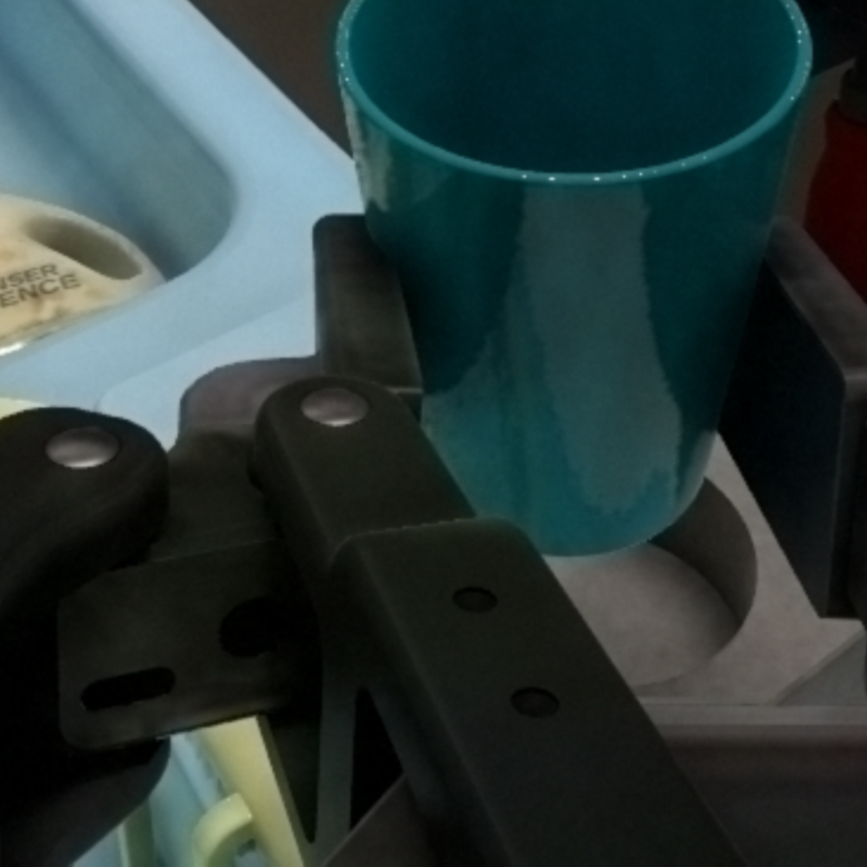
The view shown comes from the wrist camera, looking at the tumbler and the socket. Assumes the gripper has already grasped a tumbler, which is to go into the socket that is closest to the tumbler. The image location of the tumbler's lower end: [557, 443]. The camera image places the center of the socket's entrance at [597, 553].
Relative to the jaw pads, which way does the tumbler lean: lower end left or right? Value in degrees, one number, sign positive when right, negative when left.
6

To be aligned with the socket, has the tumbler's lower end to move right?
yes

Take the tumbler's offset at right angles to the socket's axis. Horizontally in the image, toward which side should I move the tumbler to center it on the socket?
The right.

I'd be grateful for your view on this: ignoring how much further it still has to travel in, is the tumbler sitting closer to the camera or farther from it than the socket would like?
closer

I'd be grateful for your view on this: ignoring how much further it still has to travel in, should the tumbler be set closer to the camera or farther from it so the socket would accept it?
farther

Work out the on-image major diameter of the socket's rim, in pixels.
316 px

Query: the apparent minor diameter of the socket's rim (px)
246 px

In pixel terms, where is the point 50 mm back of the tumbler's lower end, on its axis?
[567, 61]

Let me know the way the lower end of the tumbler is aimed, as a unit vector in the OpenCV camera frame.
[0.10, 0.79, 0.60]

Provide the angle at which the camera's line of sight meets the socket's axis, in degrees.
38°

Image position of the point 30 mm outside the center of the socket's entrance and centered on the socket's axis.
[605, 377]

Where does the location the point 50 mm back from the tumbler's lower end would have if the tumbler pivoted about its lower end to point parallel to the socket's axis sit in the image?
[565, 60]

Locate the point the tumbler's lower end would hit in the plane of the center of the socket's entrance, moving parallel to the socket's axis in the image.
[554, 610]
